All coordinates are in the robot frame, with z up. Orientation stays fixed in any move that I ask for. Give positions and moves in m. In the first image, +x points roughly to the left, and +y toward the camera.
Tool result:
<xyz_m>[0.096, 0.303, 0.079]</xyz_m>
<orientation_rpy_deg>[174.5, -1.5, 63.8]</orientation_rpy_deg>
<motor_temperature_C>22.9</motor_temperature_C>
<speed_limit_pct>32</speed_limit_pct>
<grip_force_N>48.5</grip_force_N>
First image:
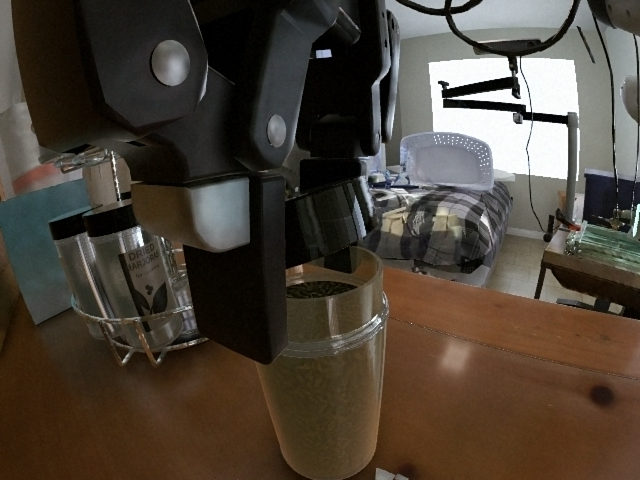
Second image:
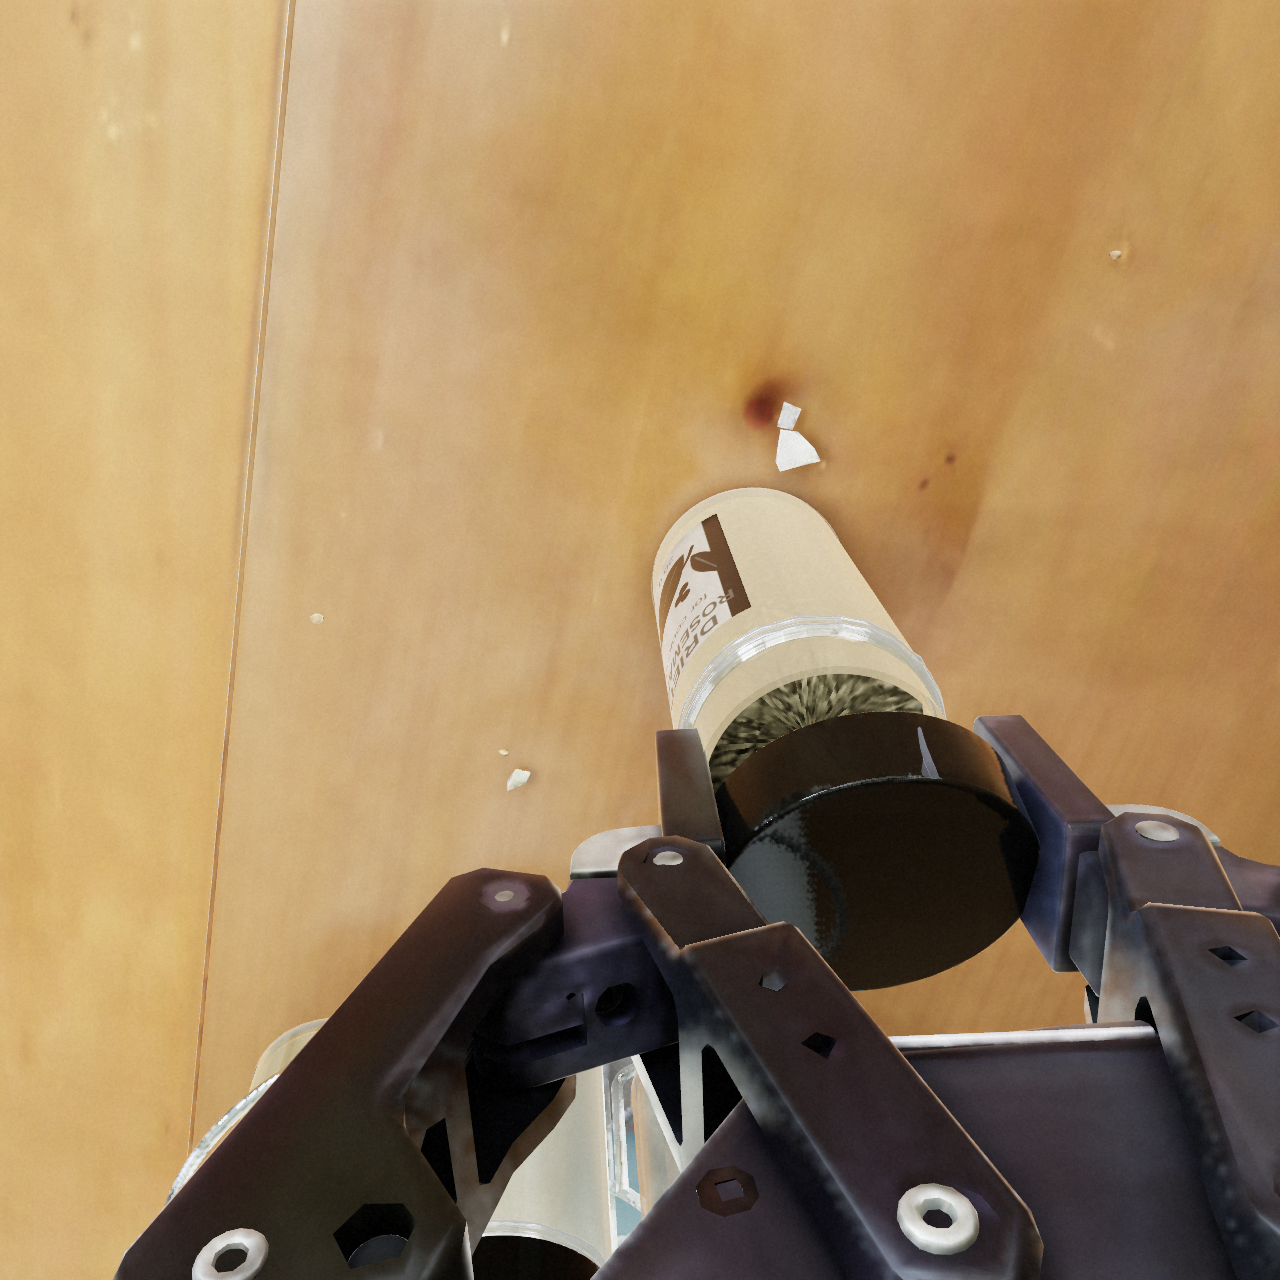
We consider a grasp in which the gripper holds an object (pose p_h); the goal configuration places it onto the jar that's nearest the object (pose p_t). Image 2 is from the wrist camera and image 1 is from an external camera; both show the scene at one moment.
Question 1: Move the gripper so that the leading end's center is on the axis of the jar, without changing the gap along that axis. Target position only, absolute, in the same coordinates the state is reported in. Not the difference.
[0.093, 0.302, 0.079]
